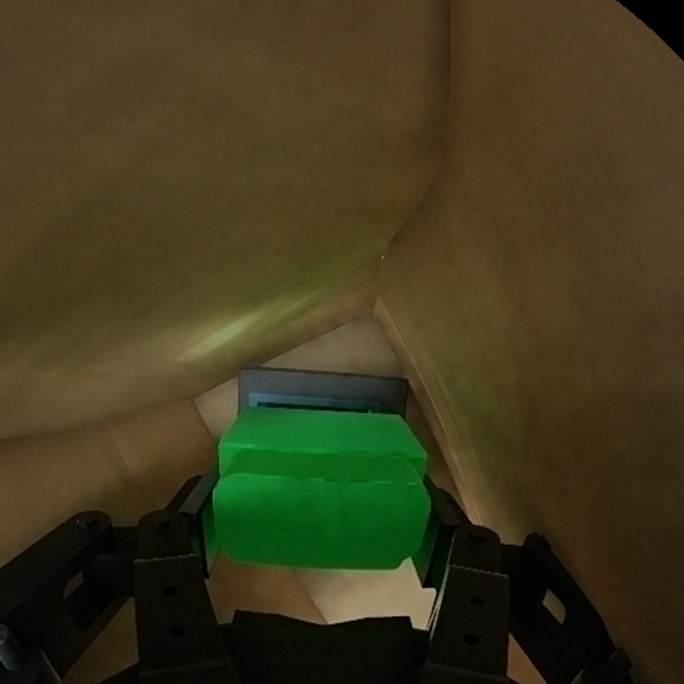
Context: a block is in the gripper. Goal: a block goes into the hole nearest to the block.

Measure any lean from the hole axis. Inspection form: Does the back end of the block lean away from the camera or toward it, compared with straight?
The back end leans 7.5° away from the camera.
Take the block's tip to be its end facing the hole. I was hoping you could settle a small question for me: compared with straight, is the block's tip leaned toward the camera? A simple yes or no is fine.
Yes
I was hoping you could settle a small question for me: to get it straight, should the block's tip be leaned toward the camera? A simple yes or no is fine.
No
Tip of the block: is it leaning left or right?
Left.
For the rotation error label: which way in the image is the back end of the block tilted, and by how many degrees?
Right, 7.1°
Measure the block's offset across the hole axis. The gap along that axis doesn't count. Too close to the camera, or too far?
Too close.
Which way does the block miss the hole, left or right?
right
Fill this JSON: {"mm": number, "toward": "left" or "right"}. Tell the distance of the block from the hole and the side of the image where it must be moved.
{"mm": 6.4, "toward": "left"}
